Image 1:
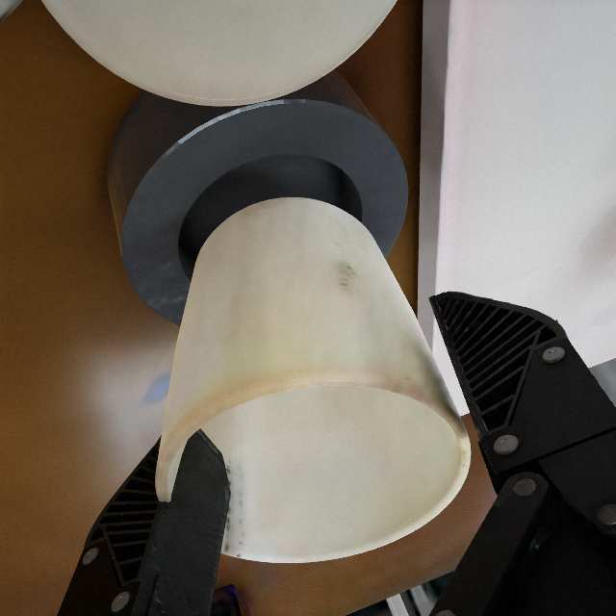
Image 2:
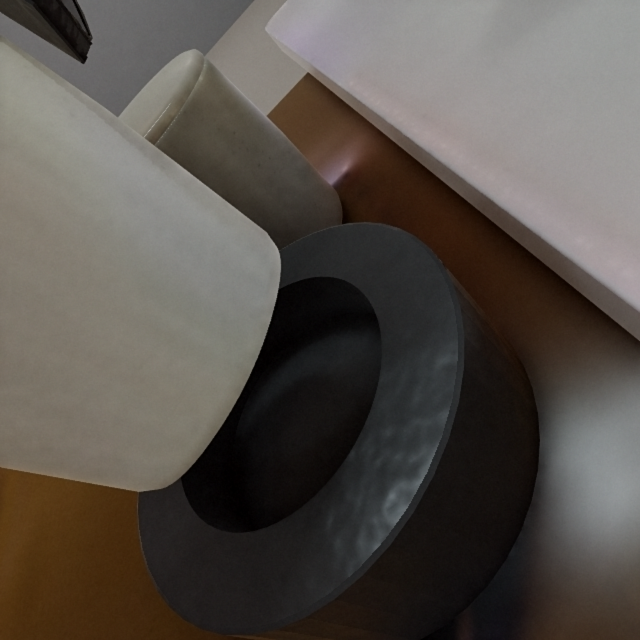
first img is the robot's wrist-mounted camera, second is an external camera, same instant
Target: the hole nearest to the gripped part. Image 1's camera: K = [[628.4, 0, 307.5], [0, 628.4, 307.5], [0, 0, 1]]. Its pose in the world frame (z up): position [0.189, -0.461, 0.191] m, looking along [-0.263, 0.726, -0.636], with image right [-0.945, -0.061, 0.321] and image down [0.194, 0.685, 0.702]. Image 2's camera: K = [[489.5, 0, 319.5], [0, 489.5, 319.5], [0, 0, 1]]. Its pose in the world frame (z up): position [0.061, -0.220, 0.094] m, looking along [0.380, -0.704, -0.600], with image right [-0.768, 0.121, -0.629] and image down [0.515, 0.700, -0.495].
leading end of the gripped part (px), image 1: (288, 272)
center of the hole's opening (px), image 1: (273, 237)
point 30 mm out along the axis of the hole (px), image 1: (297, 290)
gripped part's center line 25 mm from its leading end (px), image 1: (294, 317)
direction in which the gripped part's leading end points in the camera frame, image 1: [-0.10, -0.65, 0.75]
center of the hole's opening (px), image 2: (268, 389)
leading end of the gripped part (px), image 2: (212, 358)
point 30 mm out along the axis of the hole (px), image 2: (181, 337)
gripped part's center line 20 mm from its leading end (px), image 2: (135, 324)
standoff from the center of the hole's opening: 20.0 mm
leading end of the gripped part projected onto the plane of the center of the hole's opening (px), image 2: (267, 391)
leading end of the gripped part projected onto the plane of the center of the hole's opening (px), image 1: (272, 237)
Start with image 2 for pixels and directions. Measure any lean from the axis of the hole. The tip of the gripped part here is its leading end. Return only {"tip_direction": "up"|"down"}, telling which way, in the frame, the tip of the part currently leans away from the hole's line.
{"tip_direction": "up"}
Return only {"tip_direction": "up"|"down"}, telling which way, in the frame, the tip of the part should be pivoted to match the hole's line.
{"tip_direction": "down"}
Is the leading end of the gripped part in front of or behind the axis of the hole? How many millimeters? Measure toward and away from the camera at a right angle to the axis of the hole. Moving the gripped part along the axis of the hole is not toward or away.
0.0 mm
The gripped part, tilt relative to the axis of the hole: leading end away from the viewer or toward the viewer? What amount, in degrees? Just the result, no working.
13 degrees toward
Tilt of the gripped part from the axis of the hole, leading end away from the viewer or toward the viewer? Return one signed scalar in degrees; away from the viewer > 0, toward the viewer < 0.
-13
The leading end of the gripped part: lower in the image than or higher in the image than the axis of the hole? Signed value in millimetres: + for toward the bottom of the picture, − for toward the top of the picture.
0.5
